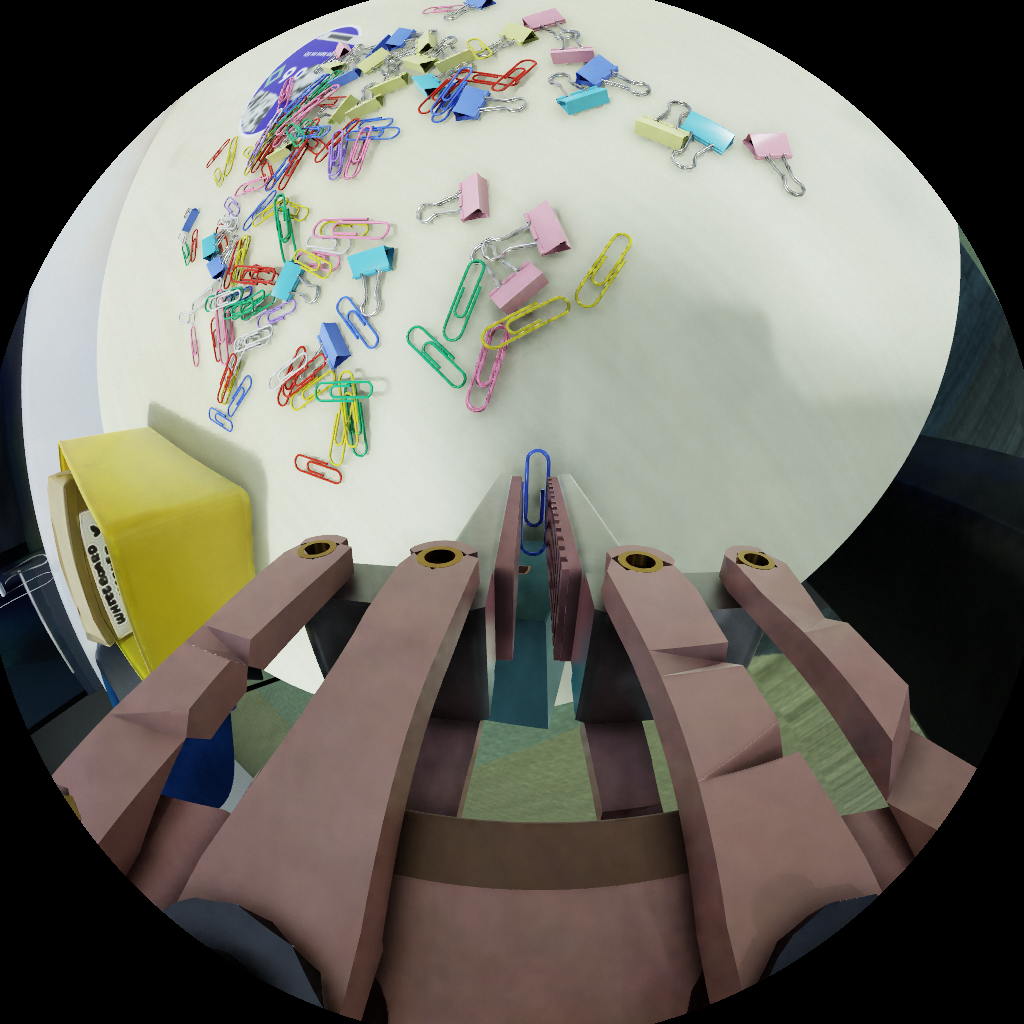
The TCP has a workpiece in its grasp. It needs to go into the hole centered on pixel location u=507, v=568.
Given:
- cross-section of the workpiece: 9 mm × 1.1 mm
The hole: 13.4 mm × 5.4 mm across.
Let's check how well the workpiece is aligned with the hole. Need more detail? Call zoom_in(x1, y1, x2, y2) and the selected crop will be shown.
zoom_in(470, 440, 650, 620)
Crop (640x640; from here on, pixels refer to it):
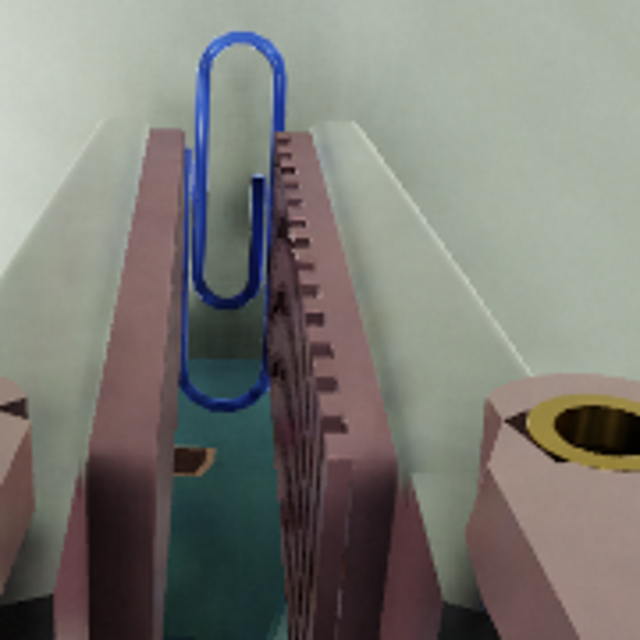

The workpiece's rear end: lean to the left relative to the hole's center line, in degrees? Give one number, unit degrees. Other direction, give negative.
-4

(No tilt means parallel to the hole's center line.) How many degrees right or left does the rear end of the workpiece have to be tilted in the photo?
4° left.

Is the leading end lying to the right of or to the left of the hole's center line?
Right

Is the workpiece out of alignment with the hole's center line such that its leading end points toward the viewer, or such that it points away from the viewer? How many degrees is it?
Away, 1°

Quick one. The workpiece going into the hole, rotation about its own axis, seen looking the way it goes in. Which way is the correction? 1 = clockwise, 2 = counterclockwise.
1
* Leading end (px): [222, 412]
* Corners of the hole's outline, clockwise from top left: [72, 442], [212, 449], [198, 474], [52, 466]
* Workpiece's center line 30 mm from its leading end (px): [232, 73]
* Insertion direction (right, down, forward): [0.07, 0.96, 0.26]
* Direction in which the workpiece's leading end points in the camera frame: [-0.01, 0.96, 0.28]
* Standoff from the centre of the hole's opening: 4.1 mm
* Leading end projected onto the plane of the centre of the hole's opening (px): [224, 454]
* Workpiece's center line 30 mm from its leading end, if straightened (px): [203, 73]
